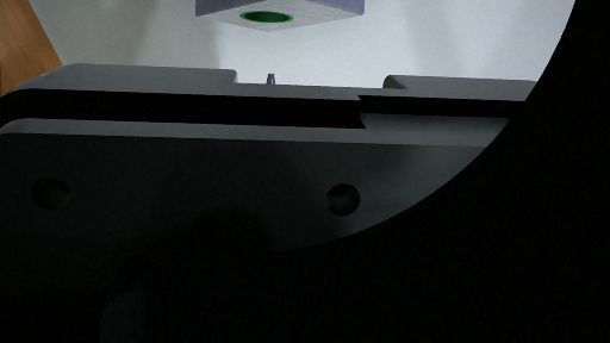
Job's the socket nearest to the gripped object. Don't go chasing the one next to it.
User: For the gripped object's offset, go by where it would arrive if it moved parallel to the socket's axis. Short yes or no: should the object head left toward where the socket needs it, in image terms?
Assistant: Yes
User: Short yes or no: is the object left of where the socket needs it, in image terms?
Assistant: No
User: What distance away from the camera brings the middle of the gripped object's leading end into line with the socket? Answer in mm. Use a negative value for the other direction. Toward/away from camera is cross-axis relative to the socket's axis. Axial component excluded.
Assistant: 2
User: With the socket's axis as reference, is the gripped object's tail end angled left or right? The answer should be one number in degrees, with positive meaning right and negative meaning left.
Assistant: 1
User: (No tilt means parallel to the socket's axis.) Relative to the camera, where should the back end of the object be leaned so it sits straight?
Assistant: Toward the camera
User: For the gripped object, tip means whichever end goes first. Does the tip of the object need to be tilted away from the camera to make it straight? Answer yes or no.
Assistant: yes
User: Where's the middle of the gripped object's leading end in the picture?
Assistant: (271, 73)
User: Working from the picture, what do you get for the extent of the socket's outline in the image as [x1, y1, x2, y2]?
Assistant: [243, 12, 289, 22]
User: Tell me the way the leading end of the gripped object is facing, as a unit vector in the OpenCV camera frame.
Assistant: [0.03, -1.00, -0.07]
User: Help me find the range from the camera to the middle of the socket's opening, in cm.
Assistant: 16.7 cm
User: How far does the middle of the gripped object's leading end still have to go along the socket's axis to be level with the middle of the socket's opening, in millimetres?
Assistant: 14 mm
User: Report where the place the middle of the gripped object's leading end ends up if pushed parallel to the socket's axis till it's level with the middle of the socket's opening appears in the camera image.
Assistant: (273, 15)
